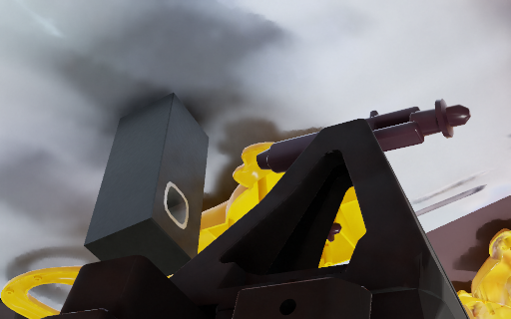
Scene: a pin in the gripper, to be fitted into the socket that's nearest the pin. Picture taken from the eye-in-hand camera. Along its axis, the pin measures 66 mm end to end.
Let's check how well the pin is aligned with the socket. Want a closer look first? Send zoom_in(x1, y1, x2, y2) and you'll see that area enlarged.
zoom_in(110, 109, 320, 319)
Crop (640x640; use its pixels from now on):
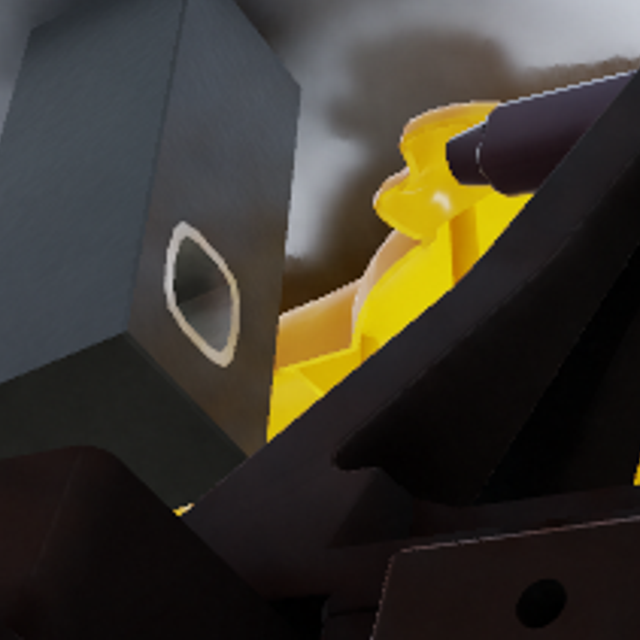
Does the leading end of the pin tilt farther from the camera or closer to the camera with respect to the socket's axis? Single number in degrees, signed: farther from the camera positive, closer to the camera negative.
11
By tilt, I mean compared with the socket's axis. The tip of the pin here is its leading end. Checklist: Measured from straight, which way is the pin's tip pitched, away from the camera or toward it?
The tip is pitched 11° away from the camera.
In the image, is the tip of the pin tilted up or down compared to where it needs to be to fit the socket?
up
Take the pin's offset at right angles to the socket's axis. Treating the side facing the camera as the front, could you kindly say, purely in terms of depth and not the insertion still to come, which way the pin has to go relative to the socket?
Toward the back
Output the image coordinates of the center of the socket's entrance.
(203, 293)
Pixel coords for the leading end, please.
(458, 162)
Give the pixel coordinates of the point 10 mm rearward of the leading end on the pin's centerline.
(541, 142)
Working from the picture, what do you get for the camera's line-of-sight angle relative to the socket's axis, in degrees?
63°
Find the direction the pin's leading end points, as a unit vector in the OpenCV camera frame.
[-0.85, 0.20, 0.49]
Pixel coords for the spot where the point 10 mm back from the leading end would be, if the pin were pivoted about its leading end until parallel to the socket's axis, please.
(542, 126)
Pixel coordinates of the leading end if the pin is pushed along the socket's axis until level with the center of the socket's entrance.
(181, 278)
